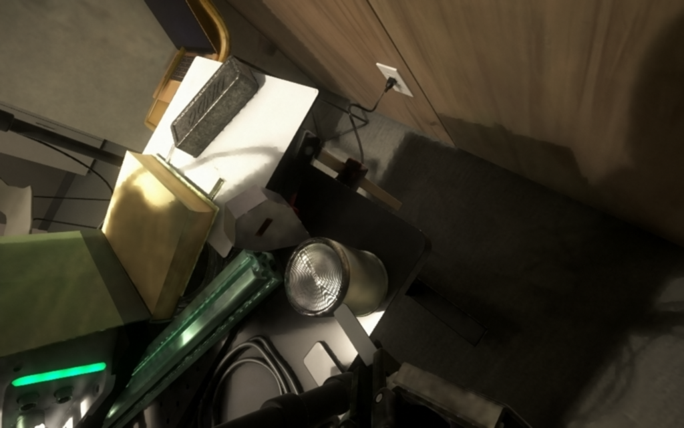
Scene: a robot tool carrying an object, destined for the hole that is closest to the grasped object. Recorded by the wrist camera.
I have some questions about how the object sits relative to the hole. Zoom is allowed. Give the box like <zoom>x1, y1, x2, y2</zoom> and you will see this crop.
<zoom>230, 100, 450, 320</zoom>
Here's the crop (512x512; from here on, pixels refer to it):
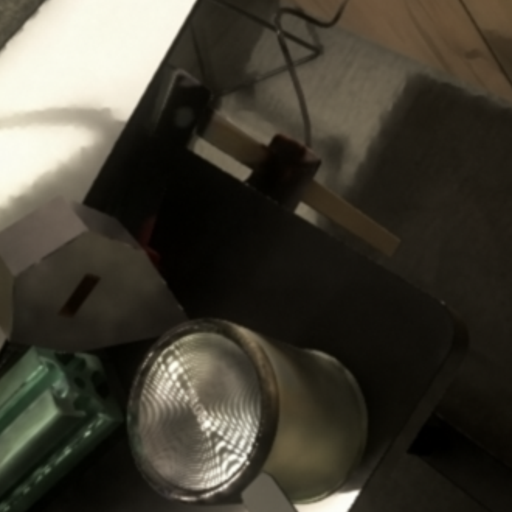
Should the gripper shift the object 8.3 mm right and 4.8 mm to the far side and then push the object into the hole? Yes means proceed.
No. That move goes the wrong way. Swing the object's rear end 2.8° right and 4.9° to the near side, pivoting on its leading end. Roll it 2.5° counterclockwise, as seen from its rear end. Move the object 8.3 mm left and 4.8 mm to the far side. Then push it straight in.
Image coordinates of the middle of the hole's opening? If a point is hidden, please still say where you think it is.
(79, 295)
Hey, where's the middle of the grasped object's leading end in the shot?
(252, 481)
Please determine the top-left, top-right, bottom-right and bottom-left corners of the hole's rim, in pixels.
(85, 275), (99, 279), (73, 315), (59, 312)
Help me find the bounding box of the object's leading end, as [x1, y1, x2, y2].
[238, 469, 265, 494]
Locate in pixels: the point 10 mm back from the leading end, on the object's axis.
(271, 508)
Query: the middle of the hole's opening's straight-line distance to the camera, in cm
29.2 cm
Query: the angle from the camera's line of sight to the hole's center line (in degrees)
47.4
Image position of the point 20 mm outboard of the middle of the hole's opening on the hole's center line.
(103, 327)
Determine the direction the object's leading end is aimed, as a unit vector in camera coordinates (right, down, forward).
[-0.56, -0.64, 0.52]
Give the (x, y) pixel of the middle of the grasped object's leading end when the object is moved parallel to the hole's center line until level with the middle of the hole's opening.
(92, 276)
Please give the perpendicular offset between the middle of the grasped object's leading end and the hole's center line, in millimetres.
9.6
